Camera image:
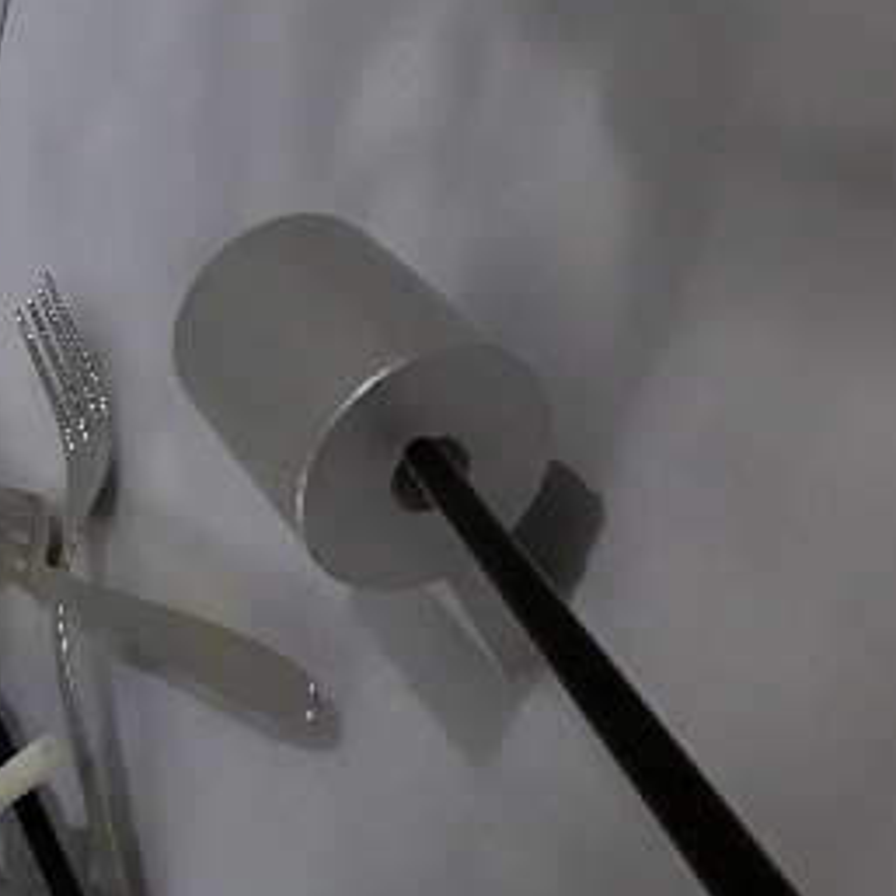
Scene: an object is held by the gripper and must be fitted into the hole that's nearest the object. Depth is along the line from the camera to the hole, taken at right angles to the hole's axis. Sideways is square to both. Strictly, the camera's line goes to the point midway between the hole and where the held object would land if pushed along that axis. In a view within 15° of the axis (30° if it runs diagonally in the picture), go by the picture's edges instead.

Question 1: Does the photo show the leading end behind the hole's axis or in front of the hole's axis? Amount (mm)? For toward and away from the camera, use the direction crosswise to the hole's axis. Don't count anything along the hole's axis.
In front, 7 mm
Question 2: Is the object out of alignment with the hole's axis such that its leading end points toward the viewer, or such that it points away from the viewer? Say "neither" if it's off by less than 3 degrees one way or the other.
Away
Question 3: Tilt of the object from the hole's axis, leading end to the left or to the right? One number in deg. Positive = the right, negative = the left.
+5
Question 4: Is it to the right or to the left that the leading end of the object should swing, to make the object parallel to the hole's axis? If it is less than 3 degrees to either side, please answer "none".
Left
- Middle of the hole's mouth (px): (430, 474)
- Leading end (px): (418, 450)
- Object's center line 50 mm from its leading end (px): (627, 727)
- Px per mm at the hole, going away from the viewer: 5.8
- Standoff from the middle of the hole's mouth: 3 mm
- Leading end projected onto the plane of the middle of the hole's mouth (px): (407, 438)
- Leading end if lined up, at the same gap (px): (442, 486)
